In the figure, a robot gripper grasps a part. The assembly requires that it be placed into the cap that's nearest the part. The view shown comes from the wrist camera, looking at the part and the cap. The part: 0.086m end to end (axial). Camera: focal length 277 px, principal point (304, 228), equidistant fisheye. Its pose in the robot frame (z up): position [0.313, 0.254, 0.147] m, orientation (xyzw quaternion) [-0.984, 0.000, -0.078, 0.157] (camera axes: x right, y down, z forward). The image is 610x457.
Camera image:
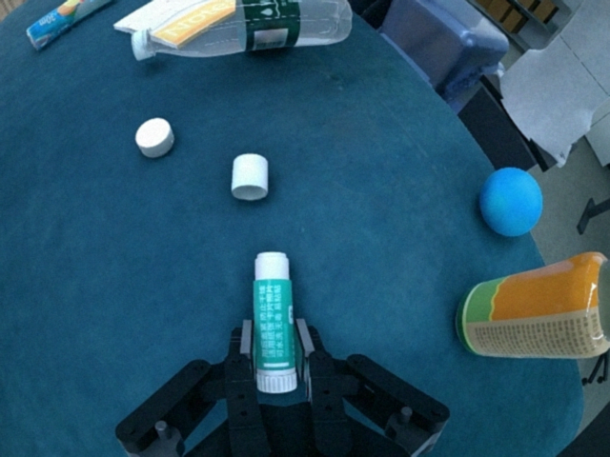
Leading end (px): (271, 255)
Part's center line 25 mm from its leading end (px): (272, 293)
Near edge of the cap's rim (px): (249, 186)
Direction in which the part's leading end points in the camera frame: [-0.05, -0.95, 0.30]
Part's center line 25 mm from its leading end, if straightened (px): (272, 293)
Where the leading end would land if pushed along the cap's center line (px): (270, 193)

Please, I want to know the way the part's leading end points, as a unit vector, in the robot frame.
[-0.03, 1.00, 0.01]

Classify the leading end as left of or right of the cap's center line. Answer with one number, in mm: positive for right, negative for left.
15.0

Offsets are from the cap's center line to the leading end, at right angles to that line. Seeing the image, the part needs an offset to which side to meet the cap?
The left

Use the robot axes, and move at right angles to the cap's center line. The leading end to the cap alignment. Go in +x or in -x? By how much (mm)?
15.0 mm -x

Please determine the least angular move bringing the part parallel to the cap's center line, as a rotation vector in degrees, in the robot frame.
[0, 0, 0]

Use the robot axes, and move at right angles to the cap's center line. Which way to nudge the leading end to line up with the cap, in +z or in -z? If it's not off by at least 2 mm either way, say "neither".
neither
